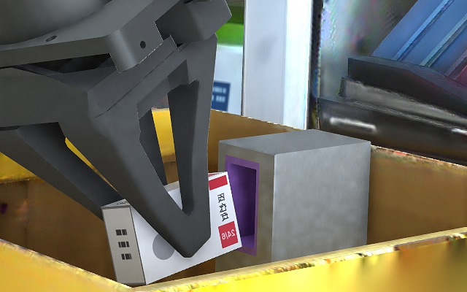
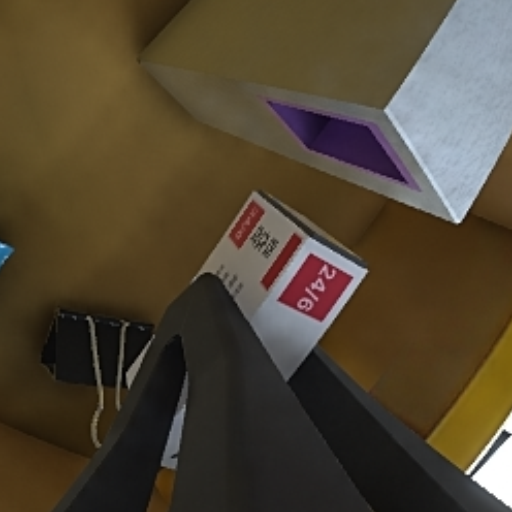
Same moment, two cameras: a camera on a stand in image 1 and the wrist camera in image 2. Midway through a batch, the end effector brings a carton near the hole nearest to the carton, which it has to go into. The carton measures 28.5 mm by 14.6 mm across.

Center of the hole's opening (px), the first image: (240, 205)
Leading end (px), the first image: (221, 209)
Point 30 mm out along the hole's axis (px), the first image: (179, 215)
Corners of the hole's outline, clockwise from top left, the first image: (227, 162), (256, 169), (254, 248), (225, 240)
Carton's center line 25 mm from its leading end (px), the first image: (177, 225)
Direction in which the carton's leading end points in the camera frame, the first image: [0.63, -0.21, 0.75]
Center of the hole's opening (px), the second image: (332, 139)
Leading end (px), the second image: (309, 223)
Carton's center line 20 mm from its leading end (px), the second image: (251, 306)
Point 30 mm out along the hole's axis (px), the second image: (235, 263)
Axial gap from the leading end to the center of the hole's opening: 0.0153 m
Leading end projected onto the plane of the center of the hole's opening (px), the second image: (354, 162)
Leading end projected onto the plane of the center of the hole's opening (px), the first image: (252, 204)
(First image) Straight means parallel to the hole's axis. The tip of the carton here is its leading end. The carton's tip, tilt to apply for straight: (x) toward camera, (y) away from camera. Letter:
x
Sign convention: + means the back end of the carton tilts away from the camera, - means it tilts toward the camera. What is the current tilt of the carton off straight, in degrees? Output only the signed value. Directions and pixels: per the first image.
-8
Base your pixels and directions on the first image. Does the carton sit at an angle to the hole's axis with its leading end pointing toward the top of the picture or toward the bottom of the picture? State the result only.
Up
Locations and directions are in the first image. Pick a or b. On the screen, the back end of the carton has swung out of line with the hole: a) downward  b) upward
a
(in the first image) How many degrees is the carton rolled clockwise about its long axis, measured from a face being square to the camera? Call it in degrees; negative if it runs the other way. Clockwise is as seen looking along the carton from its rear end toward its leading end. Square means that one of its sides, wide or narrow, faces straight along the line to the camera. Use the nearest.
12
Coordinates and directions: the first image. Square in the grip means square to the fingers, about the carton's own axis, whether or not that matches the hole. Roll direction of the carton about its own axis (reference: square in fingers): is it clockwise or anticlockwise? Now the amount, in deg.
1 degree anticlockwise
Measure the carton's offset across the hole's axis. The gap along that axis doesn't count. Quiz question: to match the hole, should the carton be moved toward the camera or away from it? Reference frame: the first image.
Away from it
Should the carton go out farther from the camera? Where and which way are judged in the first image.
Yes
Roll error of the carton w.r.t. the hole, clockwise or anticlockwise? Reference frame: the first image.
Anticlockwise
